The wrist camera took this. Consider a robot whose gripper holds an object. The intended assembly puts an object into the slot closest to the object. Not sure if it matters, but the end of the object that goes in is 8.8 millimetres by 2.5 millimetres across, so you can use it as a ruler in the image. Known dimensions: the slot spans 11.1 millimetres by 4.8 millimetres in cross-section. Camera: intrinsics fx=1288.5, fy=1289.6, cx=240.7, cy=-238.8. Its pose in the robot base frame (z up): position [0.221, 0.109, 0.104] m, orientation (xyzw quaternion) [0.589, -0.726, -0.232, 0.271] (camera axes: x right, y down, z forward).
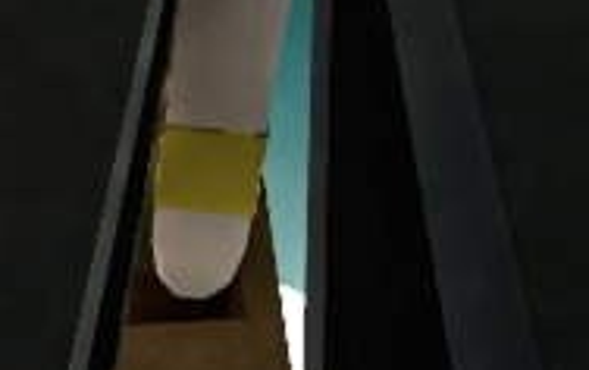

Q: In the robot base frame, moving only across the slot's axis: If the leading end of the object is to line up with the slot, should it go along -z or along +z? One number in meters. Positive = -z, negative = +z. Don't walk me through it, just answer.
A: 0.000
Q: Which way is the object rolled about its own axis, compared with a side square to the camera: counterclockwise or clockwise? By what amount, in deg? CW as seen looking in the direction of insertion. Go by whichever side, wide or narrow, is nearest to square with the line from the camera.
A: 4° counterclockwise
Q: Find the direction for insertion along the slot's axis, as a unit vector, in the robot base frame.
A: [-0.96, 0.28, 0.00]
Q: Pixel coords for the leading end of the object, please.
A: (192, 288)
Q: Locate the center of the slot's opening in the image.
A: (181, 296)
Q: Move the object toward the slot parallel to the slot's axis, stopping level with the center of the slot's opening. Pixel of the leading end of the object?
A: (190, 296)
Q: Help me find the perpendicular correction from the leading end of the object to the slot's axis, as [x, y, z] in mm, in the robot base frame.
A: [0.2, 0.8, -0.1]
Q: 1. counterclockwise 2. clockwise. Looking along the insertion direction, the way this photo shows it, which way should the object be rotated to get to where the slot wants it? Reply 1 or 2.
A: 1
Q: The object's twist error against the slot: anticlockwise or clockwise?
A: The twist error is clockwise.
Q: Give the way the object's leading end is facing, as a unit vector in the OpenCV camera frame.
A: [-0.11, 0.90, 0.42]
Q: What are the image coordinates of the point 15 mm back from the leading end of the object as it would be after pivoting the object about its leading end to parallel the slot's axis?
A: (210, 197)
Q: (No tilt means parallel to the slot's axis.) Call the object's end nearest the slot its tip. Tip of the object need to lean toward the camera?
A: No
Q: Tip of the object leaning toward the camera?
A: Yes
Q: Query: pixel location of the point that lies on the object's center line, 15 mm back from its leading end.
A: (209, 157)
